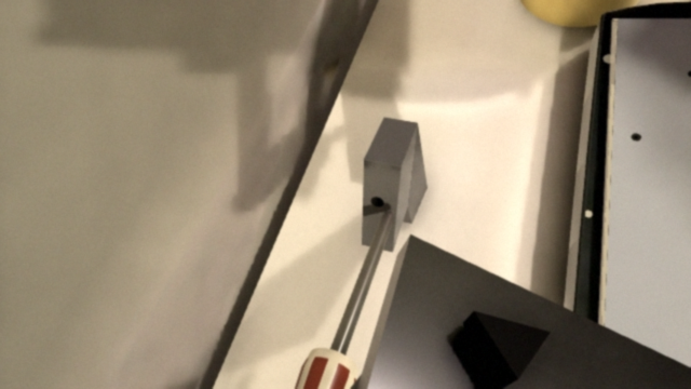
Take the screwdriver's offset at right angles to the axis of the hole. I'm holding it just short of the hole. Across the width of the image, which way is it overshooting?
To the right.

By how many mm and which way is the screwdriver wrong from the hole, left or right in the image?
7.1 mm right

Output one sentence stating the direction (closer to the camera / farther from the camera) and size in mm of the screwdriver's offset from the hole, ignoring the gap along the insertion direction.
The screwdriver is 1.8 mm closer to the camera.
